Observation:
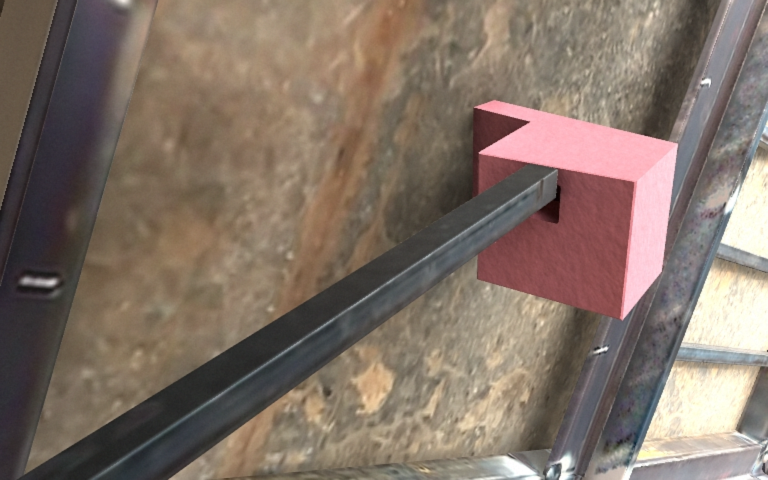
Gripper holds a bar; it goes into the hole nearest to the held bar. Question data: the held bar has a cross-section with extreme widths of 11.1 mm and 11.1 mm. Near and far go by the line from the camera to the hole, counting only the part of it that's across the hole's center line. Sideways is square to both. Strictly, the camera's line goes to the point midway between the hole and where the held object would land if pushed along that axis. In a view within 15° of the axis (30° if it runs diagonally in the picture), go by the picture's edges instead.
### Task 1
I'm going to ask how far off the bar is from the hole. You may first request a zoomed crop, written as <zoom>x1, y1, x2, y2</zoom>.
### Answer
<zoom>480, 120, 620, 260</zoom>
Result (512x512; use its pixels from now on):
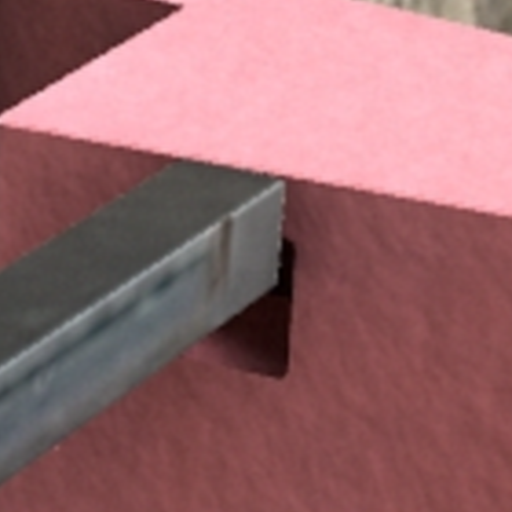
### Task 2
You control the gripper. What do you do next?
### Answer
Move the bar 5.3 mm toward the bottom of the picture and 6.9 mm further from the camera. Then push it straight in.
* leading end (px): (229, 220)
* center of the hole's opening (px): (220, 296)
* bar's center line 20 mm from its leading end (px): (130, 287)
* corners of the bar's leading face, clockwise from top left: (179, 155), (288, 176), (279, 287), (173, 263)
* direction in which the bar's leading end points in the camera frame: [0.59, -0.35, 0.72]
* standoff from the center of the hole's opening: 1.7 mm
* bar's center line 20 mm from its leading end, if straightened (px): (132, 291)
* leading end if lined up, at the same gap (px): (213, 302)
